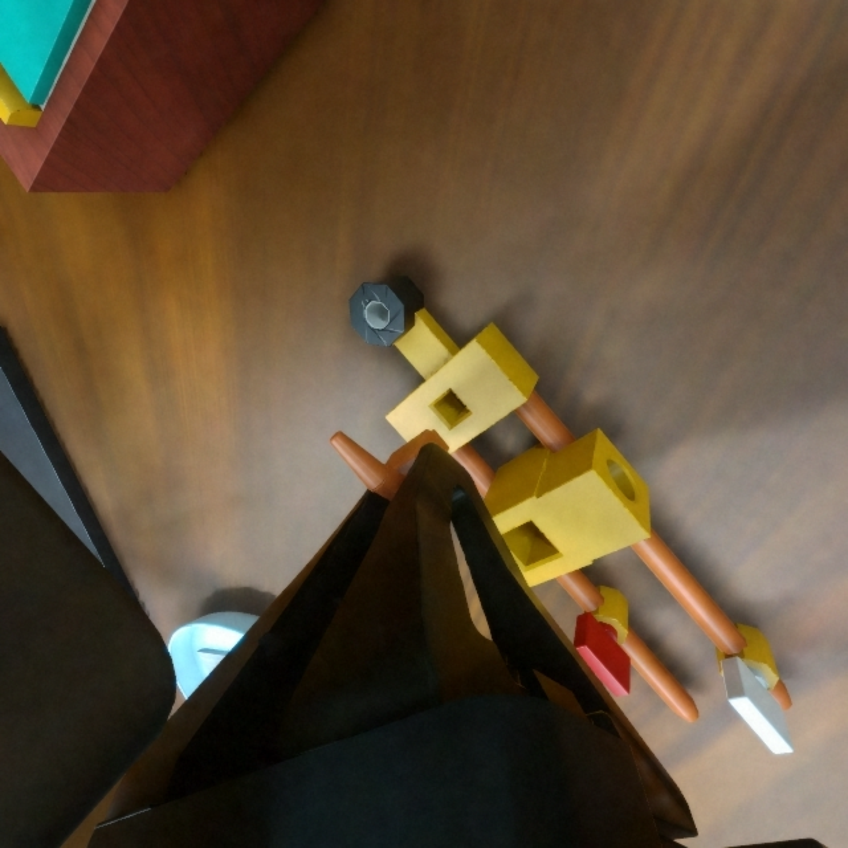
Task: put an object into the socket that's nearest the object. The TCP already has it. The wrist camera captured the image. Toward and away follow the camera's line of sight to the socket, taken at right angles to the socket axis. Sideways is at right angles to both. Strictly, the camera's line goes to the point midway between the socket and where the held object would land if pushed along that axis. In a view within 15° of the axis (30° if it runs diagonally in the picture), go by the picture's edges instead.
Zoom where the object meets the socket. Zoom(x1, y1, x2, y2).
zoom(380, 370, 520, 510)
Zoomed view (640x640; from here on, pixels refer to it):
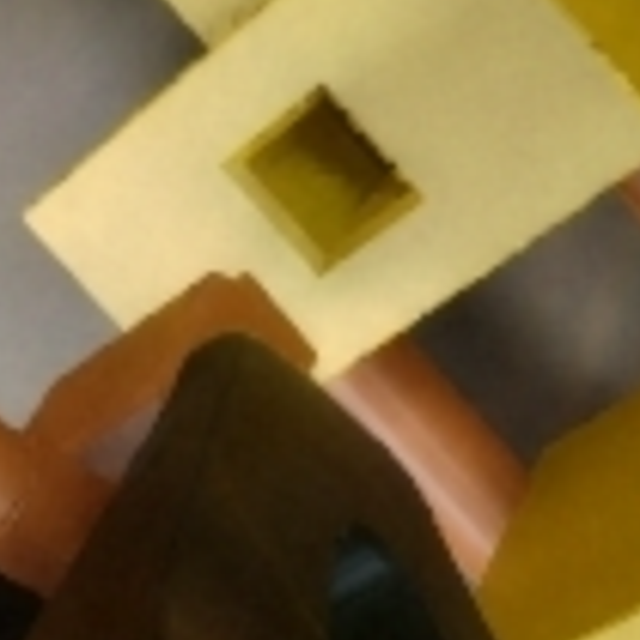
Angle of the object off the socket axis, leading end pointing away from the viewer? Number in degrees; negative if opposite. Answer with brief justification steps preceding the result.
Leading end at [247, 325]
10 mm back along its center line: [218, 389]
If it were straight, that would be at [191, 395]
The difference has a component of 19.6 px toward the viewer
At about 12.01 px/mm, that's 19.6 / 12.01 = 1.6 mm
Its rear end leans asin(1.6 / 10) = 9° that way, so its leading end points away from the viewer
=> 9
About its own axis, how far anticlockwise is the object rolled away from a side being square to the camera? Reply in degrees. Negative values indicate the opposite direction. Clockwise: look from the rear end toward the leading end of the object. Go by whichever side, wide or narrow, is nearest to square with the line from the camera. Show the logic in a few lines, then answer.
Across its leading end, its midline runs from [216, 288] to [278, 361]
Square to the camera, that would run from [203, 305] to [292, 345]
So it's rolled about 28° clockwise
=> -28
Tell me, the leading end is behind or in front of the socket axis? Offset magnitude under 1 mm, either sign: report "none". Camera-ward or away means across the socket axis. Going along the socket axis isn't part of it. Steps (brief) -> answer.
Leading end at [247, 325], socket at [321, 182]
Gap along the axis ≈ 6.4 mm
Pushed straight in, it lands at [280, 284]
Its miss has a component of 105.2 px away from the viewer
Scale that way ≈ 11.8 px/mm
Offset = 105.2 / 11.8 = 8.9 mm
=> behind
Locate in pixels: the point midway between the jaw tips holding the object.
[180, 480]
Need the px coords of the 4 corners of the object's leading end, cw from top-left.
[180, 314], [253, 263], [315, 336], [241, 385]
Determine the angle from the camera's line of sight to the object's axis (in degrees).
27°
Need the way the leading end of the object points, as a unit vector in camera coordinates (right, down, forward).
[0.21, -0.38, 0.90]
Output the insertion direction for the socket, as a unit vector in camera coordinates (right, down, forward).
[0.39, -0.43, 0.82]
